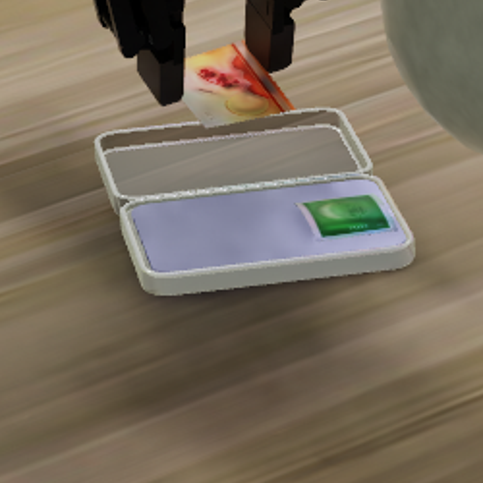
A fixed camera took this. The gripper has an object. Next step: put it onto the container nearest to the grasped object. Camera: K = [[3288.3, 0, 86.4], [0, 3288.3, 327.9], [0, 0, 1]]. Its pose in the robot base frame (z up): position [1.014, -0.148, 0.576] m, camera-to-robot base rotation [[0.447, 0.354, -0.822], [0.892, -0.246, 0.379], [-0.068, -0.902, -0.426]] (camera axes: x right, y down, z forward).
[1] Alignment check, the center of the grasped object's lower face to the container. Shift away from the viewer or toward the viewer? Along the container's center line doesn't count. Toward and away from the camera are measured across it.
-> Toward
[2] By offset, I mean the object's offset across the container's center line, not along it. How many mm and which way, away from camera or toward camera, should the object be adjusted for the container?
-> 13 mm toward the camera.
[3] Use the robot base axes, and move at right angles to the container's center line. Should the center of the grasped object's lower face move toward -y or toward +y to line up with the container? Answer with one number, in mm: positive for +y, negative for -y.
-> -1
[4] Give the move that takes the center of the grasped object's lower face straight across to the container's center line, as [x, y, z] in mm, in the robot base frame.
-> [13.9, -1.5, 0.0]
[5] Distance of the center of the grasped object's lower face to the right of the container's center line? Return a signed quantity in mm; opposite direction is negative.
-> -5
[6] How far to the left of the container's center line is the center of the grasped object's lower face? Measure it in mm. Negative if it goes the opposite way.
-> 5
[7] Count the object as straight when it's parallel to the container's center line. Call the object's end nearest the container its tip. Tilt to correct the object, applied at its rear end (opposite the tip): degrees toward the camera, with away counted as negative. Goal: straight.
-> -13°
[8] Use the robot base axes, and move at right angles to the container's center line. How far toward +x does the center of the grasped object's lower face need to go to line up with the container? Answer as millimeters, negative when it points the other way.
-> 14
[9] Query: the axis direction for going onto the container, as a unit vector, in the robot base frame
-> [0.00, 0.00, -1.00]
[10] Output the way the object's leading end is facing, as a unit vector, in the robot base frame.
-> [-0.21, 0.09, -0.97]
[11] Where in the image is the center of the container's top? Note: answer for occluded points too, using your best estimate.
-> [247, 188]
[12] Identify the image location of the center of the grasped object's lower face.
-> [225, 88]
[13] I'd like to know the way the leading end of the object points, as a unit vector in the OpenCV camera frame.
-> [0.05, 0.79, 0.62]
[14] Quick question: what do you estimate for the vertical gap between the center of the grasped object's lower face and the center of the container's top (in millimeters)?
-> 28
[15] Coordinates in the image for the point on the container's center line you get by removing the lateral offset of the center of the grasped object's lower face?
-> [243, 102]
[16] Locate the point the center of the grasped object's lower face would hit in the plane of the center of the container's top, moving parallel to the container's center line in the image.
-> [230, 173]
